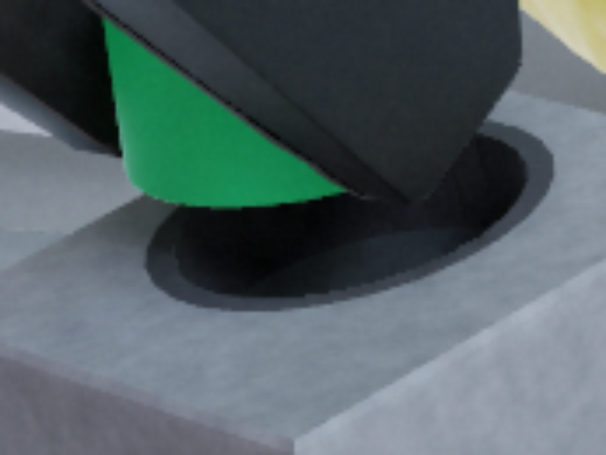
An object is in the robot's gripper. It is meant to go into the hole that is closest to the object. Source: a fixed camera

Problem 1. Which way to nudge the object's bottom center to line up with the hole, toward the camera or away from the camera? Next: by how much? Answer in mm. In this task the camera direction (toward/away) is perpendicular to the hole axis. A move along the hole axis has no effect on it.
3.6 mm toward
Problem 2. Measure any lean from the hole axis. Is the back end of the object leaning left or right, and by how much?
Right, 6°
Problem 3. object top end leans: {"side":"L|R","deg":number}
{"side":"R","deg":6}
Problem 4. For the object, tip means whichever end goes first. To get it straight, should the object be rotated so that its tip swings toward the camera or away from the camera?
Away from the camera
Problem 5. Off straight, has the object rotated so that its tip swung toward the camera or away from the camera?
Toward the camera
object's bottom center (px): (289, 150)
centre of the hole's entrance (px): (349, 211)
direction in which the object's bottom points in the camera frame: [0.12, 0.96, 0.27]
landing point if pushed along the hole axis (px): (302, 201)
